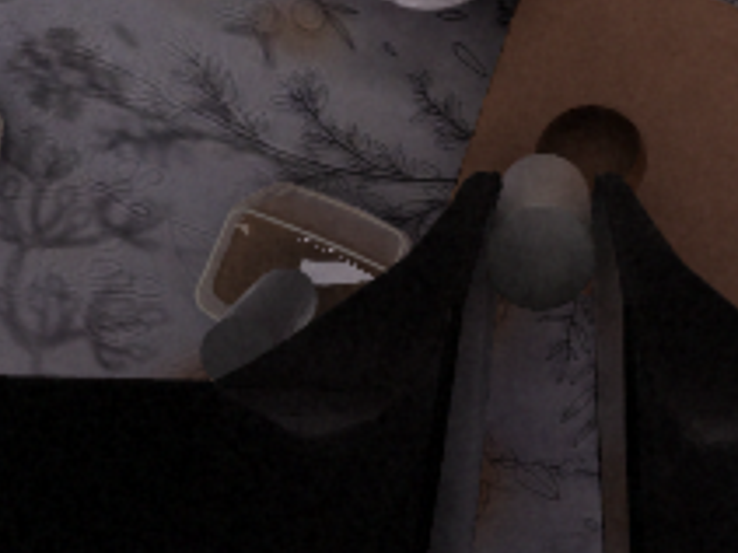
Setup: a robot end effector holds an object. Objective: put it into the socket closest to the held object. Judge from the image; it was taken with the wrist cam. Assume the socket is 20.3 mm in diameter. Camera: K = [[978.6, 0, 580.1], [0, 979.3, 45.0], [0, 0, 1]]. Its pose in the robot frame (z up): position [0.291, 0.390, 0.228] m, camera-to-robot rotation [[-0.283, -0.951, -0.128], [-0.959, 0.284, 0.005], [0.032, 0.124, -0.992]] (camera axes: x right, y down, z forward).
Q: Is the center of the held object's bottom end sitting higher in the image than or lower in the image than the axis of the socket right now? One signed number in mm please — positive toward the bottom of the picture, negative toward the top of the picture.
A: 1.2
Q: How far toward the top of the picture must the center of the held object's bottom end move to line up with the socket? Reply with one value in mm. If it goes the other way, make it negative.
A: 1.2
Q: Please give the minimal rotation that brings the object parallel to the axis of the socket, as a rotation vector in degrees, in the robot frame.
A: [0, 0, 0]
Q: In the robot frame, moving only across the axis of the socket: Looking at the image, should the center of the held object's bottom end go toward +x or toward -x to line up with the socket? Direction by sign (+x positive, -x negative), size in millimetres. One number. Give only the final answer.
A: -1.2
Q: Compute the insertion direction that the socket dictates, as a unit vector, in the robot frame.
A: [0.00, 0.00, -1.00]
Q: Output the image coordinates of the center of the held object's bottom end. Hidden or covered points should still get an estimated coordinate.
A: (543, 198)
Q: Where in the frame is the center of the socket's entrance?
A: (590, 160)
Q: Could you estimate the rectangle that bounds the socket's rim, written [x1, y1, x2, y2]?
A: [534, 105, 646, 215]
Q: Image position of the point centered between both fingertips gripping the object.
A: (541, 160)
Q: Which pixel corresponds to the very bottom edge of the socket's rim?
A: (590, 215)
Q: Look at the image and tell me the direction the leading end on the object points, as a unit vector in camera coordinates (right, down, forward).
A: [-0.02, -0.12, 0.99]
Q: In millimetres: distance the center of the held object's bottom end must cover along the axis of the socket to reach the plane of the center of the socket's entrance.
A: Unclear when looking along the axis: probably 6 to 25 mm. A look from the side would settle it.
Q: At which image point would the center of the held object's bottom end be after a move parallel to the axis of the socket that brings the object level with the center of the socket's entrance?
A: (543, 167)
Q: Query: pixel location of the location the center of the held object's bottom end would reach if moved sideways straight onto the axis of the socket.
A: (596, 190)
